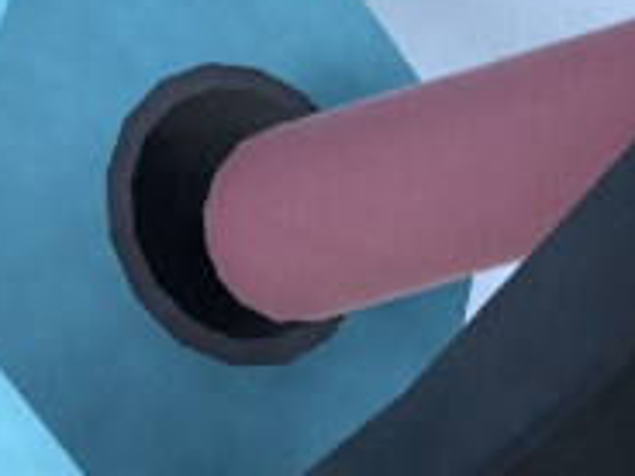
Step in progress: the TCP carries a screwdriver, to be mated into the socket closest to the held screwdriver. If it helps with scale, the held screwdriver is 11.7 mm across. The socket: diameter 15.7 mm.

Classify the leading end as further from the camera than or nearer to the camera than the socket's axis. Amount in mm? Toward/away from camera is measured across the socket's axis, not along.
0.4 mm nearer
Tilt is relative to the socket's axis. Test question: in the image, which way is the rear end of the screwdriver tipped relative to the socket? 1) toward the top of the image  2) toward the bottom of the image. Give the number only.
2
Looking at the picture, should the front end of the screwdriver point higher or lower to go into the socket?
lower
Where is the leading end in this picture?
[265, 232]
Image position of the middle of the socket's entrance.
[246, 210]
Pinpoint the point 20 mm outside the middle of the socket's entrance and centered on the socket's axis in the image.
[473, 113]
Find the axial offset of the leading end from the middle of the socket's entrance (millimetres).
1.4
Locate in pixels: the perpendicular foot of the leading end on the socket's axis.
[260, 204]
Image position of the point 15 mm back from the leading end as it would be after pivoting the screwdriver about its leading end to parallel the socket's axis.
[434, 161]
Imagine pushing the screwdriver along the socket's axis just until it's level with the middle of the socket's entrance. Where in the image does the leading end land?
[251, 238]
